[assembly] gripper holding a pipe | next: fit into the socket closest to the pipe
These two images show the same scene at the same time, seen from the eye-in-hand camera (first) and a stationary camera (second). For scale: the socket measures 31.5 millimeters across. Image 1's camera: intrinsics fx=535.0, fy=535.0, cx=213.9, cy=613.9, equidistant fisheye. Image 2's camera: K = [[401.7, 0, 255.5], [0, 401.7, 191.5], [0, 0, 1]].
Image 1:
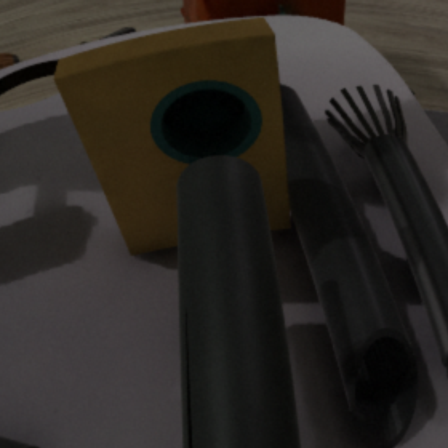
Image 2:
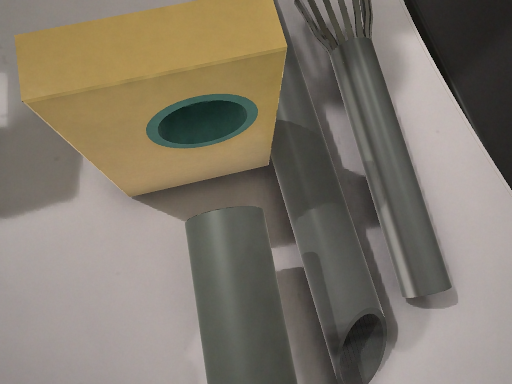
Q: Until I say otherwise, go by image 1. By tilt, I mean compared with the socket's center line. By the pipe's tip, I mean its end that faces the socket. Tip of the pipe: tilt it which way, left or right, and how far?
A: 3° to the left
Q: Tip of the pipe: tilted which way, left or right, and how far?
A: 3° to the right
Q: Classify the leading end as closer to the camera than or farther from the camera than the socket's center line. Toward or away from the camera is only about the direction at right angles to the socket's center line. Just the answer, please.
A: Farther
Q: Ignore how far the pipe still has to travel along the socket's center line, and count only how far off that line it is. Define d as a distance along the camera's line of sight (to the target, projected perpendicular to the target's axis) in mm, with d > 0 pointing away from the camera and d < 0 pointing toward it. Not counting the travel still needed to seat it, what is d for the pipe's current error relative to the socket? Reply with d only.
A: 7.5
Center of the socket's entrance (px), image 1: [206, 124]
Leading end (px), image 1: [219, 186]
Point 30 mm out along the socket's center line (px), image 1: [215, 166]
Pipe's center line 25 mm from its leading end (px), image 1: [223, 232]
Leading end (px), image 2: [224, 217]
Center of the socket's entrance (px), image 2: [203, 124]
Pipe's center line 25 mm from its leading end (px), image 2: [236, 290]
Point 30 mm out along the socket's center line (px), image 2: [222, 205]
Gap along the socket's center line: 32.4 mm
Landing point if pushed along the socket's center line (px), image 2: [204, 133]
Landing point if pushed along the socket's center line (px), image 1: [209, 140]
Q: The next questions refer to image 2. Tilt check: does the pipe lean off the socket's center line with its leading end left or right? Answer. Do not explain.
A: Right
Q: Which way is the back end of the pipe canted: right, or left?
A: It's canted left.
